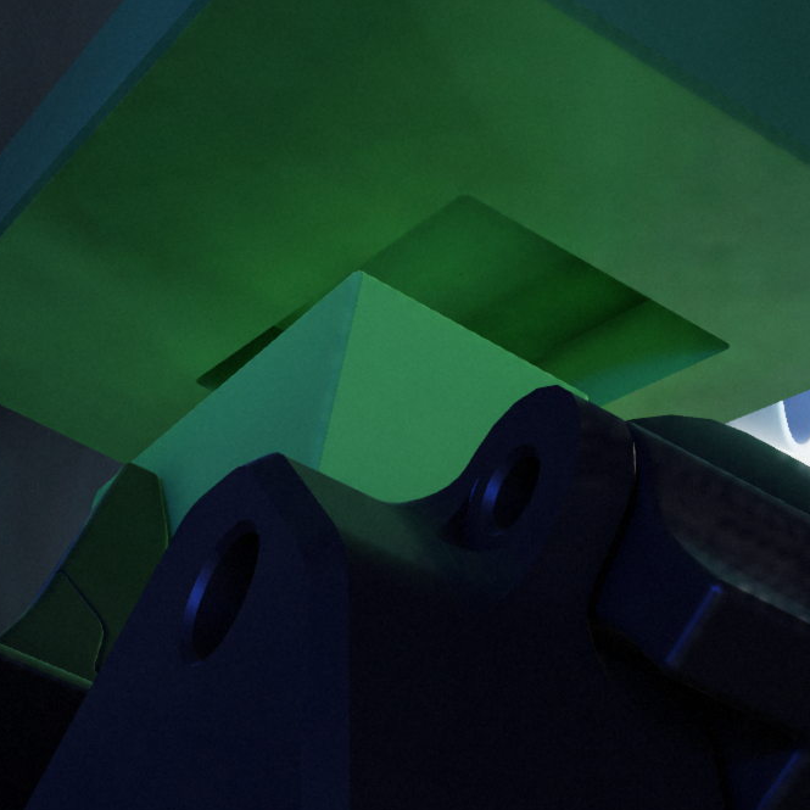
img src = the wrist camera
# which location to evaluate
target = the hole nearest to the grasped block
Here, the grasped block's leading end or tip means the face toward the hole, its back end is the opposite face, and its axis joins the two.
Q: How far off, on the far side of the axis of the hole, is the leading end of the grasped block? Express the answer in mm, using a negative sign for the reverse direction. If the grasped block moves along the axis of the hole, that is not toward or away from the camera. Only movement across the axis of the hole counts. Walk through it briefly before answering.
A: Leading end at (321, 446), hole at (434, 365)
Gap along the axis ≈ 15.8 mm
Pushed straight in, it lands at (358, 326)
Its miss has a component of 15.7 px toward the camera
Scale that way ≈ 4.07 px/mm
Offset = 15.7 / 4.07 = 3.9 mm
=> -3.9
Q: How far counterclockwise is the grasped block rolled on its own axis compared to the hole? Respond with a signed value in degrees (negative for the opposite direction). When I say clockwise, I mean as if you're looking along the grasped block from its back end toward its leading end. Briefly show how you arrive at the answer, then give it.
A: Across its leading end, its midline runs from (211, 390) to (425, 499)
Matched to the hole, that would run from (210, 391) to (427, 498)
So it's rolled about 1° clockwise
=> -1
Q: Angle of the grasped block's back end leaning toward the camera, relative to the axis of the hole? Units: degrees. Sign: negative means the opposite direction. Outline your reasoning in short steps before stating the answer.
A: Leading end at (321, 446)
10 mm back along its center line: (303, 522)
If it were straight, that would be at (295, 525)
The difference has a component of 4.7 px toward the camera
At about 3.42 px/mm, that's 4.7 / 3.42 = 1.4 mm
Its back end leans asin(1.4 / 10) = 8° that way, so its leading end points away from the camera
=> 8
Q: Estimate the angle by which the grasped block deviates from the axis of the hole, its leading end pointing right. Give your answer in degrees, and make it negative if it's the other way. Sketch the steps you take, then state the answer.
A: Leading end at (321, 446)
10 mm back along its center line: (303, 522)
If it were straight, that would be at (295, 525)
The difference has a component of 6.5 px right
At about 9.22 px/mm, that's 6.5 / 9.22 = 0.7 mm
Its back end leans asin(0.7 / 10) = 4° that way, so its leading end points left
=> -4
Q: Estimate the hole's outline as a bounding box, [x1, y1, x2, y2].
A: [193, 192, 733, 492]
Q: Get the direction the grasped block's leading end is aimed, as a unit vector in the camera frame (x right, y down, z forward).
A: [0.21, -0.81, 0.55]
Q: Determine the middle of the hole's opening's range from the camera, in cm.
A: 21.1 cm
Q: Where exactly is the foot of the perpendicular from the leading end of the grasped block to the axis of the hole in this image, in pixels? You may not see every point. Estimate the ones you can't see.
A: (399, 484)
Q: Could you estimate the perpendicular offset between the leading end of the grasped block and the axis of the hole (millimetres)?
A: 10.4 mm
